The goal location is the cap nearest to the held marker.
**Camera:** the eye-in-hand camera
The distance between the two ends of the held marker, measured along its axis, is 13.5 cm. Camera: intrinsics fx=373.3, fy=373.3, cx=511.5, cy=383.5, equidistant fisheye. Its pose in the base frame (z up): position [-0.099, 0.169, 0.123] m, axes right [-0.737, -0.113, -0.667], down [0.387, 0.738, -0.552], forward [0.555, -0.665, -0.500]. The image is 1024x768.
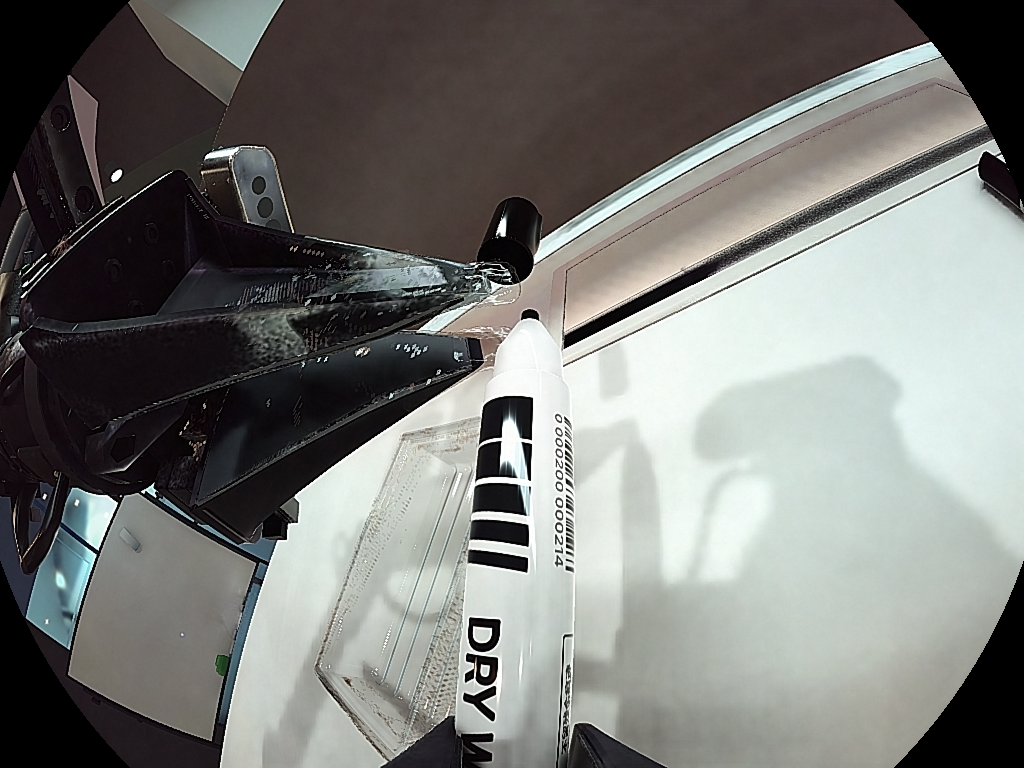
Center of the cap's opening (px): (505, 261)
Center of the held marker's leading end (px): (530, 309)
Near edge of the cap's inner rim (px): (508, 239)
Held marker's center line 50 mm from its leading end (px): (521, 545)
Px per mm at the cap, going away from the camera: 3.2
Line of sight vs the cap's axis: 30.4 degrees
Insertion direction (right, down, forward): [0.11, -0.74, 0.66]
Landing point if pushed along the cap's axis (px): (535, 264)
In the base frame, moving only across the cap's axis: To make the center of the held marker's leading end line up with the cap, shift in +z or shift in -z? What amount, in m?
+z, 0.0057 m
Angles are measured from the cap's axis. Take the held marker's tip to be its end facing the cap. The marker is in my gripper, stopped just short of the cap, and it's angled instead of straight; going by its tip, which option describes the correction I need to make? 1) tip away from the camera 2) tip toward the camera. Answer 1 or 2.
1
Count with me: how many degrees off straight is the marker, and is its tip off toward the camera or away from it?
4.5 degrees, toward the camera.
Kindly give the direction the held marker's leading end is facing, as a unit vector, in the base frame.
[-0.02, -0.99, 0.11]
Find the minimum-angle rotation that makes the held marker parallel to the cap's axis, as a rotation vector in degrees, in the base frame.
[6, 0, 1]
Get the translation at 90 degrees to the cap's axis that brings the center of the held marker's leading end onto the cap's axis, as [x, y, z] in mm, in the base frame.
[5.7, 0.0, 5.7]
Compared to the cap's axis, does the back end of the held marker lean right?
Yes
